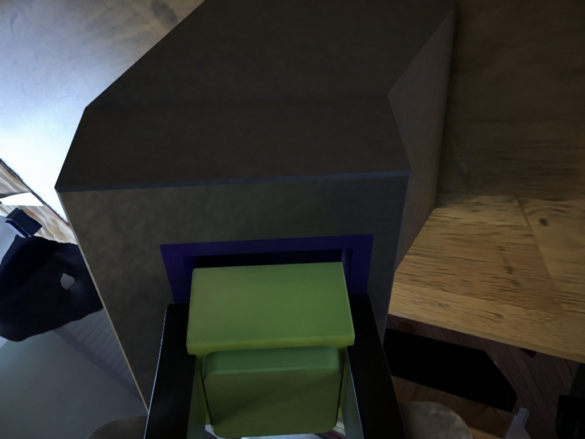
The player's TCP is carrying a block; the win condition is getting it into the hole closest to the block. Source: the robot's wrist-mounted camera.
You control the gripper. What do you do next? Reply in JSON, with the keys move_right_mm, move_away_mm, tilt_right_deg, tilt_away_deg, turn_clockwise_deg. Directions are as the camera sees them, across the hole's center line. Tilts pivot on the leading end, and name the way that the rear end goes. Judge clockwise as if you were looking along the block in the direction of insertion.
{"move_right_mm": 0.4, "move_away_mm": 0.1, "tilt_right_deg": -1, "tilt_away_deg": 1, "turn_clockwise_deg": -1}
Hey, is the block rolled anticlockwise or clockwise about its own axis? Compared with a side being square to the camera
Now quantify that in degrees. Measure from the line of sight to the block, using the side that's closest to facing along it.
0.0 degrees
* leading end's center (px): (269, 310)
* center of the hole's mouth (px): (271, 304)
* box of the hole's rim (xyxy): [181, 248, 353, 352]
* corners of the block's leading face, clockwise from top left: (192, 267), (342, 261), (334, 346), (207, 352)
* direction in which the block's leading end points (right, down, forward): [-0.06, -0.68, 0.73]
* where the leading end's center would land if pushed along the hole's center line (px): (269, 304)
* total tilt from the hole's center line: 0.9 degrees
